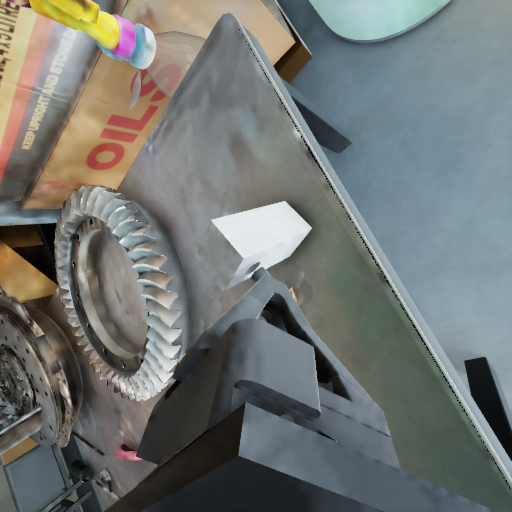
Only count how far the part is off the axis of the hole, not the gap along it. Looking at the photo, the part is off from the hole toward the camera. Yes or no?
Yes
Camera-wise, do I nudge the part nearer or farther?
farther
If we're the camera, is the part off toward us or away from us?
toward us
